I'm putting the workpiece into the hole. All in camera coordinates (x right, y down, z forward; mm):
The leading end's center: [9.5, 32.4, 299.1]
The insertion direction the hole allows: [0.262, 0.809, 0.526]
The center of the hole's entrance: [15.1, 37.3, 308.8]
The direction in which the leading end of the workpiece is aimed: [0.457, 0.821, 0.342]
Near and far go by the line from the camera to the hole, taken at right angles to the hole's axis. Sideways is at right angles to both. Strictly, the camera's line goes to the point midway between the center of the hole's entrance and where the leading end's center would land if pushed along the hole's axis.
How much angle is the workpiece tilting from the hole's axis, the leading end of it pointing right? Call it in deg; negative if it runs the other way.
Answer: 11
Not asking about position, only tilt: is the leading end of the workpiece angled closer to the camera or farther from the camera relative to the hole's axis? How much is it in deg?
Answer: Closer, 11 degrees
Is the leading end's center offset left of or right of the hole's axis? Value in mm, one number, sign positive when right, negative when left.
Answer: -3.8
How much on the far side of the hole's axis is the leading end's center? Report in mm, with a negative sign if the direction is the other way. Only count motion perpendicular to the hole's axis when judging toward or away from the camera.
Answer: -4.9
